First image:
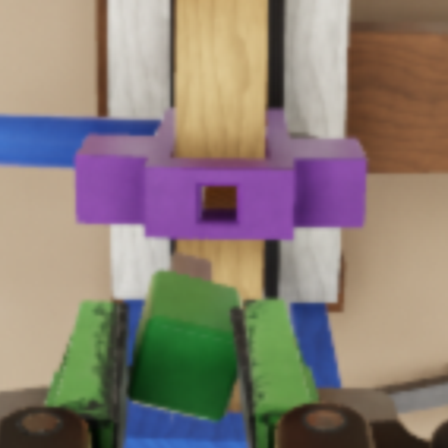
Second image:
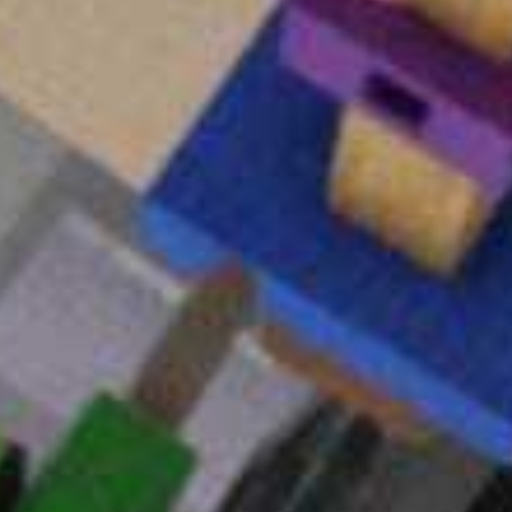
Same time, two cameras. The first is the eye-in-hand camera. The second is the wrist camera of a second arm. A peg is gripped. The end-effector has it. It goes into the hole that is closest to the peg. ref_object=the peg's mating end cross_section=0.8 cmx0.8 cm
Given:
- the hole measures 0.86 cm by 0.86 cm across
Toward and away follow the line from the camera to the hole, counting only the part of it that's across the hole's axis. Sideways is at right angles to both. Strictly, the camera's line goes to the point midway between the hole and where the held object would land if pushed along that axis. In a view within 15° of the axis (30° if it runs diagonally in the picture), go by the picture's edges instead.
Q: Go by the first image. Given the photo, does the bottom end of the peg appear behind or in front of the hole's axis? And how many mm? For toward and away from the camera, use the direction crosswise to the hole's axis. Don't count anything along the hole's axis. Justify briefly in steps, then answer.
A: The first image: leading end at (187, 266), hole at (218, 204)
The second image: leading end at (238, 270), hole at (396, 102)
Let g be the gap along the axis, d the offset away from the first image's camera, and s the offset to the right in the first image
s ≈ -5.1 mm
In the first image it looks 13.4 mm out along the axis: 0.31 g + 0.95 d + 0.03 s = 13.4
In the second image it looks 30.9 mm out along the axis: 0.9 g + 0.43 d - 0.02 s = 30.9
Solving: g = 32.5 mm, d = 3.7 mm
Answer: 3.7 mm behind
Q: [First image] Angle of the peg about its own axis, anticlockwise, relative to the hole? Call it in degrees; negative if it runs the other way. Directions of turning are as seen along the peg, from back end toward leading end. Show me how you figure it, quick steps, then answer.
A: Across its leading end, its midline runs from (173, 263) to (201, 269)
Matched to the hole, that would run from (173, 266) to (202, 266)
So it's rolled about 15° clockwise
Answer: -15
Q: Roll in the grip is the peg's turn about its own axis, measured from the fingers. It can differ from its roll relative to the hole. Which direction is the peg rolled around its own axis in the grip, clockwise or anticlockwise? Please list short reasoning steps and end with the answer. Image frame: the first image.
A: Across its leading end, its midline runs from (173, 263) to (201, 269)
Square in the fingers, that would run from (173, 266) to (202, 266)
So it's rolled about 14° clockwise
Answer: clockwise
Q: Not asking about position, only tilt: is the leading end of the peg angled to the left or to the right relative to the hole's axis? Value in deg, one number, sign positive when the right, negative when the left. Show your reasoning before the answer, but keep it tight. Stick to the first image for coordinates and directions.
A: Leading end at (187, 266)
50 mm back along its center line: (186, 367)
If it were straight, that would be at (169, 383)
The difference has a component of 15.3 px to the right
At about 6.45 px/mm, that's 15.3 / 6.45 = 2.4 mm
Its back end leans asin(2.4 / 50) = 3° that way, so its leading end points to the left
Answer: -3
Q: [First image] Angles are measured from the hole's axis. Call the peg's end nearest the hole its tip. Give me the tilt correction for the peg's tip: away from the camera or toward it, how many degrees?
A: Toward the camera, 4°
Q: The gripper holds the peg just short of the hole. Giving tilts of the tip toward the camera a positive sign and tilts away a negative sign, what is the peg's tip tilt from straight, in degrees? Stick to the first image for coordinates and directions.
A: -4°
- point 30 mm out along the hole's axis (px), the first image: (214, 249)
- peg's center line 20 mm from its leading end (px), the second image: (167, 386)
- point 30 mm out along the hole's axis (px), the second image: (283, 269)
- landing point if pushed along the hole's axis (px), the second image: (360, 90)
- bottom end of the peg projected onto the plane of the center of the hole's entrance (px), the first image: (195, 216)
